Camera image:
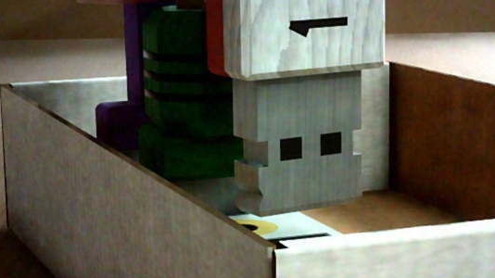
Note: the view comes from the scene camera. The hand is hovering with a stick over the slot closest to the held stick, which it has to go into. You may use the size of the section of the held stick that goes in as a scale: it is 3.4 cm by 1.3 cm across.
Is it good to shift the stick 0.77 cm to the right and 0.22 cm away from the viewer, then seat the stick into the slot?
Not yet. That move goes the wrong way. Twist the stick 10° clockwise, as seen from its top. Shift the stick 0.77 cm to the left and 0.22 cm away from the viewer. Then guide it straight in.
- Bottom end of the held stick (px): (299, 206)
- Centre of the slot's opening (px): (272, 247)
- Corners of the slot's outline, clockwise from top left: (196, 247), (323, 234), (348, 247), (217, 262)
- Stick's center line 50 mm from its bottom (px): (296, 27)
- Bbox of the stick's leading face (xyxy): [235, 195, 361, 218]
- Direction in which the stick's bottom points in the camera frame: [0.02, 0.98, 0.19]
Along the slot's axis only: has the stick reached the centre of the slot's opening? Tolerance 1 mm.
No
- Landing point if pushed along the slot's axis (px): (299, 249)
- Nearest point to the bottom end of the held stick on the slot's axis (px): (271, 205)
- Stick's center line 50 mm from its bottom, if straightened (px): (296, 26)
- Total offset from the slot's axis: 0.80 cm
